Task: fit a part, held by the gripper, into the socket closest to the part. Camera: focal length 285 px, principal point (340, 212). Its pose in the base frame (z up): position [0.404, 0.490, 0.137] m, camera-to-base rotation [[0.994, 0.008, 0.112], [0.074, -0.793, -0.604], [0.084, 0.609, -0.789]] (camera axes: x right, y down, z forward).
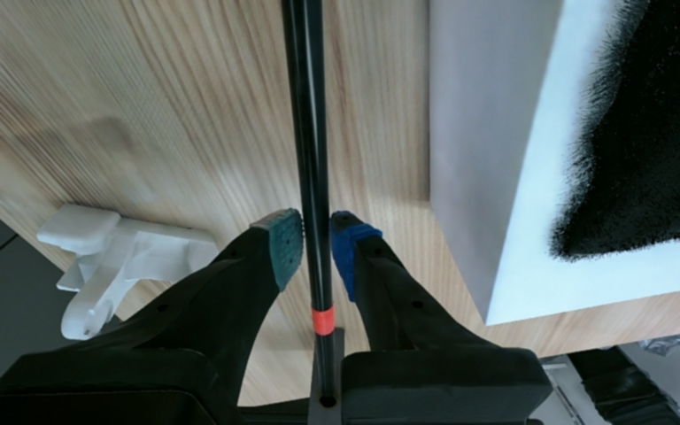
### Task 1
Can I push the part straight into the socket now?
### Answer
No. Swing the part's tail end 5° to the right, pivoting on its leading end. Shift the part 4 mm nearer to the camera. Then guide it straight in.
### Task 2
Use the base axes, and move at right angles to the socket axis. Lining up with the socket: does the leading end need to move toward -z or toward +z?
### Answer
+z
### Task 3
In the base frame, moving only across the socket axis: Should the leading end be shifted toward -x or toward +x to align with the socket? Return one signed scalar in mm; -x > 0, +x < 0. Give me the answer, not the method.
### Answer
0
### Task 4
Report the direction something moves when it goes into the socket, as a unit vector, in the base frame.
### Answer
[0.00, -1.00, 0.00]
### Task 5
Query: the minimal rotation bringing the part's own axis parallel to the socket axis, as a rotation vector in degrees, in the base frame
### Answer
[3, 0, -4]
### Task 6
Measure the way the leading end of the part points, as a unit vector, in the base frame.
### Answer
[0.08, -1.00, 0.05]
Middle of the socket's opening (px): (328, 396)
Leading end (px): (328, 389)
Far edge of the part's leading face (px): (329, 381)
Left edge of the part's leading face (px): (320, 388)
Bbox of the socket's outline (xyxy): [318, 385, 338, 407]
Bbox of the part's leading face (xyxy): [320, 381, 335, 397]
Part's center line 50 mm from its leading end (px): (325, 352)
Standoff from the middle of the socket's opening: 2 mm
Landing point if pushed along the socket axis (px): (328, 390)
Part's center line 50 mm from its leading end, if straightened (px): (332, 355)
